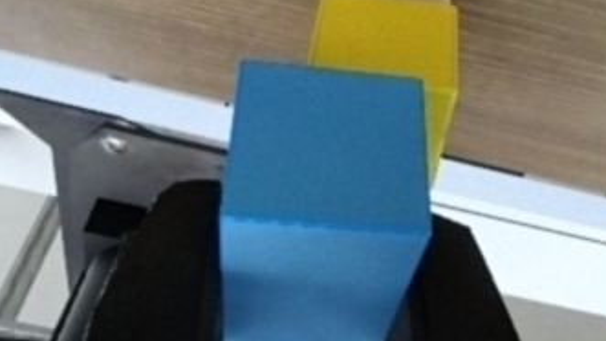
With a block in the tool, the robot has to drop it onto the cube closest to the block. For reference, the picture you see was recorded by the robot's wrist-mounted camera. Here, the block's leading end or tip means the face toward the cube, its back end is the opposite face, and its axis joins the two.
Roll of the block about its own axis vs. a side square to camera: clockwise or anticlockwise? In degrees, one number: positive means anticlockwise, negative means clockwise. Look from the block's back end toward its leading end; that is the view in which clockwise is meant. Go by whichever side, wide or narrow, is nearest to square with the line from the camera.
-3.9
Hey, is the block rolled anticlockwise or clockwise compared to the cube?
clockwise
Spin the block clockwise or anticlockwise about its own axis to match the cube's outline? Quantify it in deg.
3.7 deg anticlockwise
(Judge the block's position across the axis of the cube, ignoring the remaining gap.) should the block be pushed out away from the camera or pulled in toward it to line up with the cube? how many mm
pulled in toward the camera, 2 mm
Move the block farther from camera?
No
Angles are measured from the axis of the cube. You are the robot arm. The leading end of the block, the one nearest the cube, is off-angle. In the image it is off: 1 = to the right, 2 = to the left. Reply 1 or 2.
2
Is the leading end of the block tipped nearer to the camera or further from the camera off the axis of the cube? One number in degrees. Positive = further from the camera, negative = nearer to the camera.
-7.6
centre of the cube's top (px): (373, 136)
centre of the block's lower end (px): (316, 176)
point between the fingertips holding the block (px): (313, 224)
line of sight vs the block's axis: 54.7 deg
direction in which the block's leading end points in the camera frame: [0.00, -0.84, 0.55]
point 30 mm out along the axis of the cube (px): (360, 253)
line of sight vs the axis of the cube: 43.3 deg
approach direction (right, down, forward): [0.08, -0.75, 0.66]
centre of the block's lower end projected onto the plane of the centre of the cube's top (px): (323, 137)
